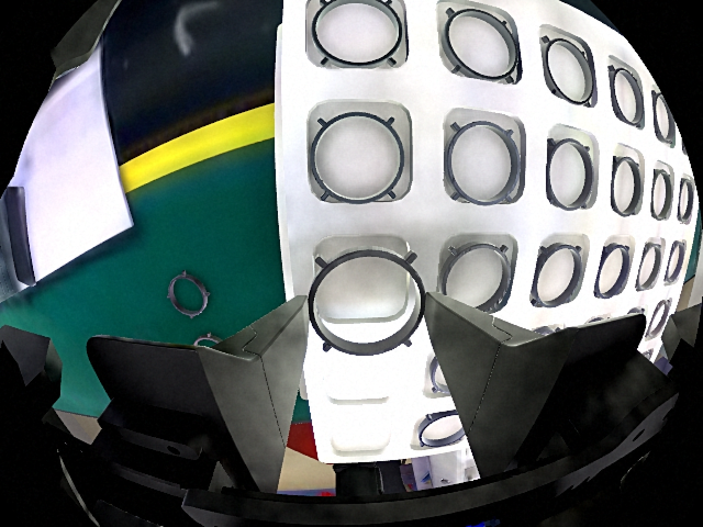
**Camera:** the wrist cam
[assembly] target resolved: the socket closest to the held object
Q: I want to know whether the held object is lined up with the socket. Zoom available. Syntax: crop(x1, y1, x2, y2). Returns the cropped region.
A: crop(270, 160, 500, 390)
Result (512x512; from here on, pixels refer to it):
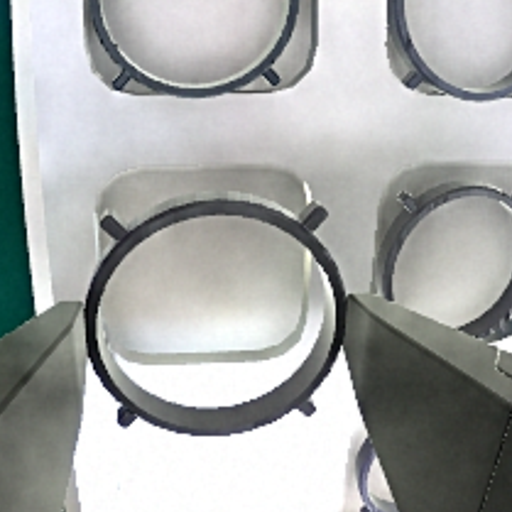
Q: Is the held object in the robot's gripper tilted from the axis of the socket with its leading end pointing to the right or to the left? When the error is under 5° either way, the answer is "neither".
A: neither
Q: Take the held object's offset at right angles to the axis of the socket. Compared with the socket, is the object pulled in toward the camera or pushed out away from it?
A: Pulled in
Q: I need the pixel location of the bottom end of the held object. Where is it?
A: (214, 312)
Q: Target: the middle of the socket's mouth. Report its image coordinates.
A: (205, 270)
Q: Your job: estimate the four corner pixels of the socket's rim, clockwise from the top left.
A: (90, 167), (316, 161), (304, 359), (104, 367)
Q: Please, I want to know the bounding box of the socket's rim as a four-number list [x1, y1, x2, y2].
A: [90, 161, 316, 367]
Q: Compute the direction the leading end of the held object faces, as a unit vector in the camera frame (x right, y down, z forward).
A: [-0.05, -0.31, 0.95]
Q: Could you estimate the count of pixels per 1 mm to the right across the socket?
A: 4.1
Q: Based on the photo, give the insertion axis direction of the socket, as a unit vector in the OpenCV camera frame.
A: [-0.04, -0.32, 0.95]
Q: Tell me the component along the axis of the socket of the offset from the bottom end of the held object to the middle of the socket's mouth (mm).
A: 38.6 mm
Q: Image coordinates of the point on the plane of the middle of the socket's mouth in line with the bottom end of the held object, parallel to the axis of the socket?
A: (199, 241)
